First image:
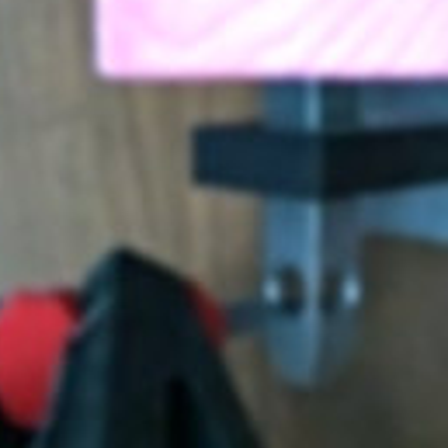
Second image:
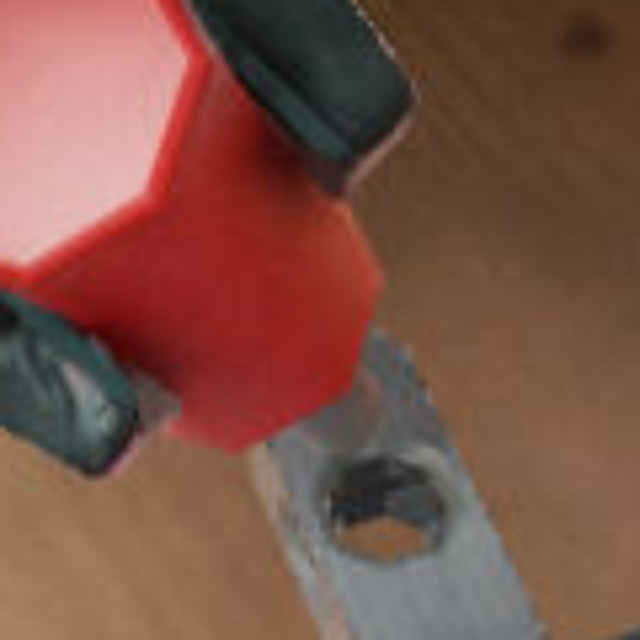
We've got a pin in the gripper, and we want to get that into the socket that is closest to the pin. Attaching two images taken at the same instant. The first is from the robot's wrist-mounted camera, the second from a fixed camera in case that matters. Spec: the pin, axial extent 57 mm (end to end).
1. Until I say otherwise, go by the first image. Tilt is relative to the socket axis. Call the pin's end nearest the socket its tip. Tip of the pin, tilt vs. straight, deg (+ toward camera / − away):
-20°
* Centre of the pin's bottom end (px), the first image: (269, 312)
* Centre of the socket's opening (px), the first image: (288, 290)
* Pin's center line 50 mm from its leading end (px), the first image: (70, 354)
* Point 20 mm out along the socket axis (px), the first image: (190, 312)
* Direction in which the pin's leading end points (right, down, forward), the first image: [0.53, 0.02, 0.85]
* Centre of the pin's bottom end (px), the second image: (360, 432)
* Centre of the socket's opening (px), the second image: (386, 499)
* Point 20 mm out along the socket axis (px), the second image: (395, 337)
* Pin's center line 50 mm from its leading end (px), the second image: (77, 151)
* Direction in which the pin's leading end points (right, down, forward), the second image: [0.39, 0.27, 0.88]
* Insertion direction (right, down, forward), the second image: [0.13, 0.50, 0.86]
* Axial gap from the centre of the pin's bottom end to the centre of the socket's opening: 5 mm
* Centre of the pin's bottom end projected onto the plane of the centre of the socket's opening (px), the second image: (359, 468)
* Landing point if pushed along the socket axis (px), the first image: (291, 307)

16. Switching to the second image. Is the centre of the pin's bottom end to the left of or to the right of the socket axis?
Left

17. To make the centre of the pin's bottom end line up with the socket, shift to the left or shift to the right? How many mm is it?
Right, 2 mm

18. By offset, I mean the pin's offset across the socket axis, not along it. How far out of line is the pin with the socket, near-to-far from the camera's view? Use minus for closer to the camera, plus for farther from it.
+2 mm
